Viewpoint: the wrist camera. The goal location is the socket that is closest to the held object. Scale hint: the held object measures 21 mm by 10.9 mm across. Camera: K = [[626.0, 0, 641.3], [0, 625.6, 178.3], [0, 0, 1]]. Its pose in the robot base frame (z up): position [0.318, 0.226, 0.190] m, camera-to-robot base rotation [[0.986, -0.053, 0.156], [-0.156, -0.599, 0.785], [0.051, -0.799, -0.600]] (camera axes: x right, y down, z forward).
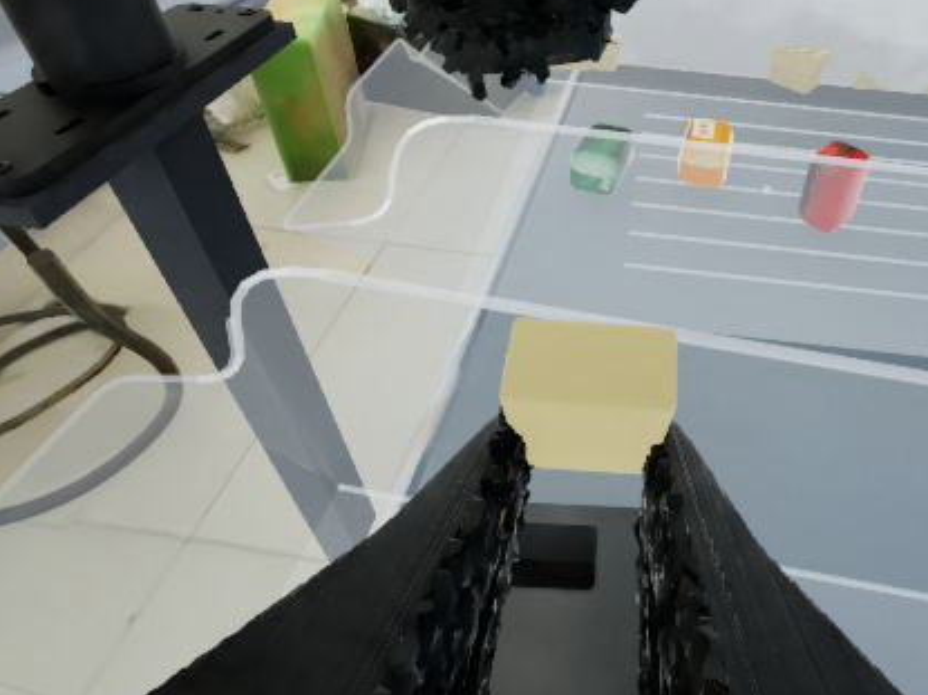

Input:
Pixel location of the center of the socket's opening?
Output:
(543, 554)
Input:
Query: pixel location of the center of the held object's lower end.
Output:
(589, 436)
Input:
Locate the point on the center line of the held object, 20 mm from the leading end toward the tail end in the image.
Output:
(590, 394)
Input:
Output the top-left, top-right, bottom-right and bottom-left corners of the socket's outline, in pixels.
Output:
(495, 521), (598, 525), (593, 590), (483, 585)
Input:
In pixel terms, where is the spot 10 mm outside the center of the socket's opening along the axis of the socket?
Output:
(540, 533)
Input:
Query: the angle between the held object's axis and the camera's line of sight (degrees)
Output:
15
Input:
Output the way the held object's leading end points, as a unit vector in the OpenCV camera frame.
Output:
[-0.07, 0.61, 0.79]
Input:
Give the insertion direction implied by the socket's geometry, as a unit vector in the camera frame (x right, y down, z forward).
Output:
[-0.05, 0.80, 0.60]
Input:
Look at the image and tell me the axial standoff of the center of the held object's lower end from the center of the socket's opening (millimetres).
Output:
52.9
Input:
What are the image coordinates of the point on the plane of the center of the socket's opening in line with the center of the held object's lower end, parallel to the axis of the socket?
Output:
(589, 573)
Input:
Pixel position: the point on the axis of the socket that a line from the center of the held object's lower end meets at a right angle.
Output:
(529, 414)
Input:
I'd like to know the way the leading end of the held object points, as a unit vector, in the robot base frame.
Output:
[0.02, 0.27, -0.96]
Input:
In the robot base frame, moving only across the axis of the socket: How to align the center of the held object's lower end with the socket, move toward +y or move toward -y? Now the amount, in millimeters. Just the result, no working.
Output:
5.1 mm +y
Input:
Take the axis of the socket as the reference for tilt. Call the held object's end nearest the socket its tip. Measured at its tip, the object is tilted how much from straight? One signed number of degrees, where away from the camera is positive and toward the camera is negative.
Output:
+15°
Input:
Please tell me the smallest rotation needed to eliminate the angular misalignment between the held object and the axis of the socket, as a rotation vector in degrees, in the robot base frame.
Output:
[-15, 1, 0]
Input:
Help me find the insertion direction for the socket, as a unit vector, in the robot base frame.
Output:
[0.00, 0.00, -1.00]
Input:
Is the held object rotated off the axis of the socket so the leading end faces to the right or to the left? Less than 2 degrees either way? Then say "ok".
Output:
ok
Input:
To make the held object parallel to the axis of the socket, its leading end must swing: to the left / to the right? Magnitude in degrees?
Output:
1 degree left
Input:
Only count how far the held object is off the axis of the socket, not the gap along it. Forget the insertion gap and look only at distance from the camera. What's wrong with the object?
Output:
Too close to the camera.
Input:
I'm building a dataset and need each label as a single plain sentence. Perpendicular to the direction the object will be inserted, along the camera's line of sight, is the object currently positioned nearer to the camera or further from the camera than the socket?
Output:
It is positioned nearer to the camera.
